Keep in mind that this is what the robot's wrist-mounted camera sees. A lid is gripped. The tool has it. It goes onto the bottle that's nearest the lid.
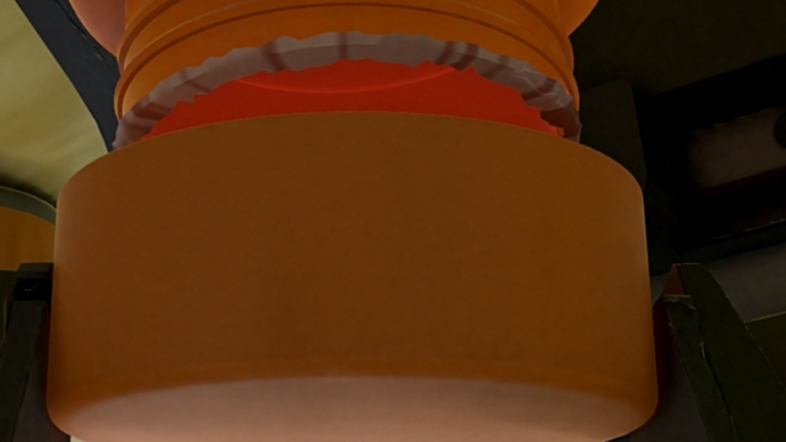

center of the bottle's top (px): (350, 159)
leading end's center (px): (350, 214)
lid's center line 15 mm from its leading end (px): (351, 386)
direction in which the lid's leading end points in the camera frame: [-0.01, -0.93, 0.37]
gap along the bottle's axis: 4 mm
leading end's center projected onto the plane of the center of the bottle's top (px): (348, 176)

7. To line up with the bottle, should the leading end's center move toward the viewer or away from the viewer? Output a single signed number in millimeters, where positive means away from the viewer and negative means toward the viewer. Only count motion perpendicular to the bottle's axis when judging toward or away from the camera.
-3

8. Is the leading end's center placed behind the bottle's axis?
yes

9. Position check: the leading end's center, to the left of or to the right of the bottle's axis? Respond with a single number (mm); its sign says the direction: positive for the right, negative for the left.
0

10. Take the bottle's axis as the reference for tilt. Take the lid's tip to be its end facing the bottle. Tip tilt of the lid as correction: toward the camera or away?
As correction, the tip should be tilted 6.2° away from the camera.

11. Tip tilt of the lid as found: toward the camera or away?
As found, the tip is tilted 6.2° toward the camera.

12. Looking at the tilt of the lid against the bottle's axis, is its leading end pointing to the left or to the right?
right

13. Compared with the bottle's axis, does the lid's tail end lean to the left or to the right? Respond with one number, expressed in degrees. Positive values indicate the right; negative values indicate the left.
-2.2
